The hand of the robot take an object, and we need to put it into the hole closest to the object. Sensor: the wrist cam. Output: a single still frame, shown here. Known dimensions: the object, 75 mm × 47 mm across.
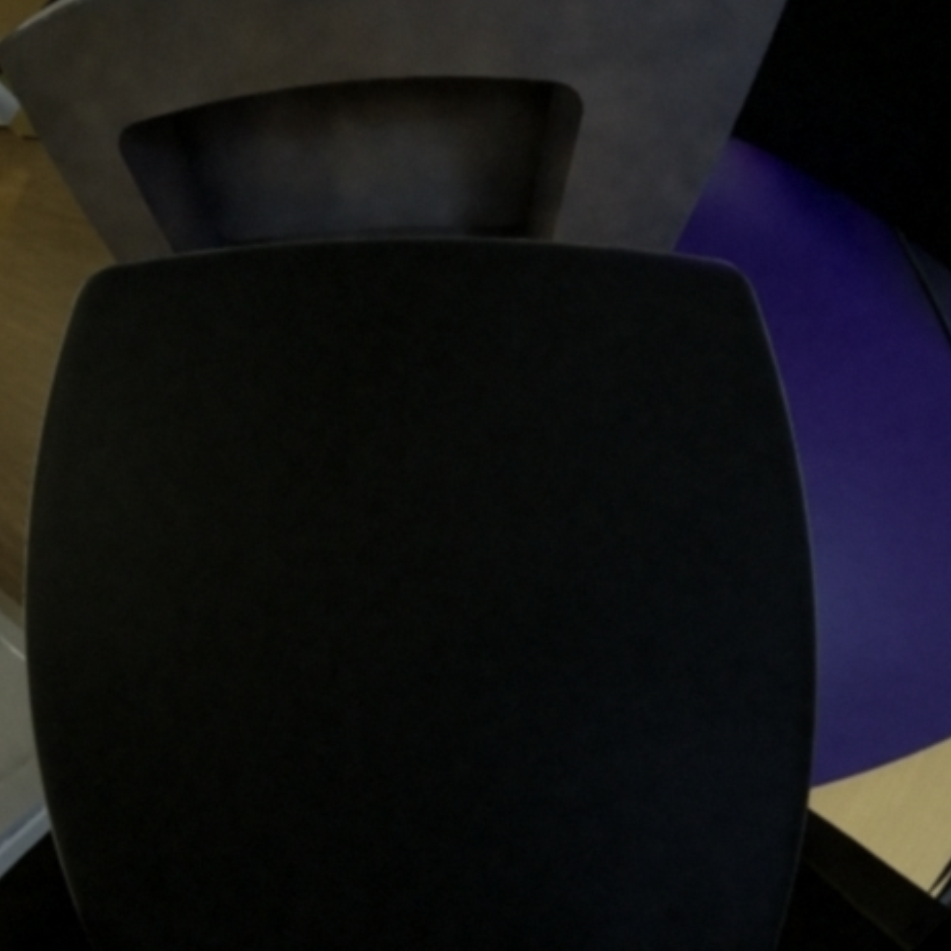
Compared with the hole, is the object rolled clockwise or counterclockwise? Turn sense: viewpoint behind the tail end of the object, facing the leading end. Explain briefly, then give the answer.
Across its leading end, its midline runs from [169, 346] to [661, 341]
Matched to the hole, that would run from [173, 350] to [665, 337]
So it's rolled about 2° clockwise
Final answer: Clockwise

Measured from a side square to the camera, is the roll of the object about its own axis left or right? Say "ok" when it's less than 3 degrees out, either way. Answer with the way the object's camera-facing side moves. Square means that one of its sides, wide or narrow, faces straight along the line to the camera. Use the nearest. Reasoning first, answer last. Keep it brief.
Across its leading end, its midline runs from [169, 346] to [661, 341]
Square to the camera, that would run from [167, 345] to [660, 342]
So it's rolled about 1° left
Final answer: ok

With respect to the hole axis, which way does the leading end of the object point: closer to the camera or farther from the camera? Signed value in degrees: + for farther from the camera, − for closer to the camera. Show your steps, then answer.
If it were straight, the object would be seen about 55° from end-on
It's seen about 61° from end-on
Its tail end leans 61 - 55 = 6° farther from the camera, so its leading end points closer to the camera
Final answer: -6

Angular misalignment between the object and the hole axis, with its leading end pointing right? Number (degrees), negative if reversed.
-1

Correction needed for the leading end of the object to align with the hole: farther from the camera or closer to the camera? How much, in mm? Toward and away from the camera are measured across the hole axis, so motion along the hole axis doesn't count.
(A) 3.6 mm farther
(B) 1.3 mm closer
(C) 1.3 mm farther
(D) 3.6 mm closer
A

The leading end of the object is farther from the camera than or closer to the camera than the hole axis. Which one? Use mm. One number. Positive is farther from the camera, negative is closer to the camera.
-3.6

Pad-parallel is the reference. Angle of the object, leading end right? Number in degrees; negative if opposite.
-1

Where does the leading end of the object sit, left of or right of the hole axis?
Right

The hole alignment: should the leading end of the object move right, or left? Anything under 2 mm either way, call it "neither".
Left
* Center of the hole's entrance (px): [347, 203]
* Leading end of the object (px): [414, 336]
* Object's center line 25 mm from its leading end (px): [416, 526]
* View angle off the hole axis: 39 degrees
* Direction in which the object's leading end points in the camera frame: [-0.04, -0.95, 0.31]
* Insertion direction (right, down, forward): [-0.04, -0.91, 0.41]
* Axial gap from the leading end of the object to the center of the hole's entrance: 31.1 mm
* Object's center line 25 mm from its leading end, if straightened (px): [415, 522]
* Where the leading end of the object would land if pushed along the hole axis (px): [415, 192]
